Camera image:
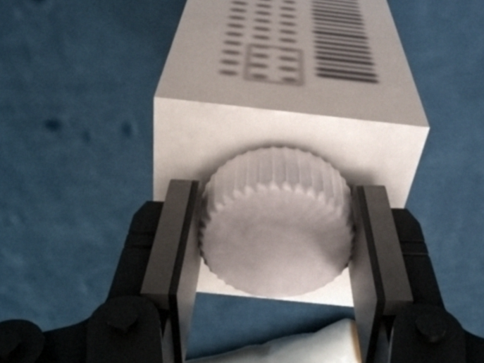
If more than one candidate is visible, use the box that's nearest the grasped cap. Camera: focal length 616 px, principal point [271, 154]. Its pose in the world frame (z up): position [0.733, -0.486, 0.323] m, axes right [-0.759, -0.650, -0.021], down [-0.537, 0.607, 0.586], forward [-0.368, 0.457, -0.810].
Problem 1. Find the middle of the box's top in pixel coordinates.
[276, 215]

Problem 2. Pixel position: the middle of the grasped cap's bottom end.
[277, 207]

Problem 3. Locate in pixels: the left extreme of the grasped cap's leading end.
[201, 206]

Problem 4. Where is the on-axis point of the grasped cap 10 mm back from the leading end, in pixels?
[276, 235]

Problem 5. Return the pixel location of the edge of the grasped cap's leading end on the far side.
[275, 261]

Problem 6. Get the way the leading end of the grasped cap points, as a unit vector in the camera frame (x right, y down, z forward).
[0.01, -0.58, 0.81]

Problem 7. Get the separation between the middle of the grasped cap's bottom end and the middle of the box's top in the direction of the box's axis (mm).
2.6 mm

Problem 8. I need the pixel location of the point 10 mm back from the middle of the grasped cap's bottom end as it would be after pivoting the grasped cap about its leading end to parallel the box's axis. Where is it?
[276, 235]

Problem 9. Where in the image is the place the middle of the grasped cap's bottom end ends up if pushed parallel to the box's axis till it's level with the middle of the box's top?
[277, 200]

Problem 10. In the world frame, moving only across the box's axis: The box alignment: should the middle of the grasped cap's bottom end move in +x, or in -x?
-x

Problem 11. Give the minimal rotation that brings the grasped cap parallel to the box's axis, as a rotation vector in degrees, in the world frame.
[-1, 0, 0]

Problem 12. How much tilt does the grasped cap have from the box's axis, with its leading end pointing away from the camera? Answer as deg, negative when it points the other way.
0.1

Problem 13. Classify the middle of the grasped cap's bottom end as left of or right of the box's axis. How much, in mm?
Right, 0.1 mm

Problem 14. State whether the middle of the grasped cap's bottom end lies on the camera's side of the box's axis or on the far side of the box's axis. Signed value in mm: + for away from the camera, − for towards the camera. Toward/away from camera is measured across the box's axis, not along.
-5.1

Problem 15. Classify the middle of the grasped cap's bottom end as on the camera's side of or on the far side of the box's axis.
Camera's side

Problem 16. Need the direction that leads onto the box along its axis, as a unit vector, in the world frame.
[0.00, 0.00, -1.00]
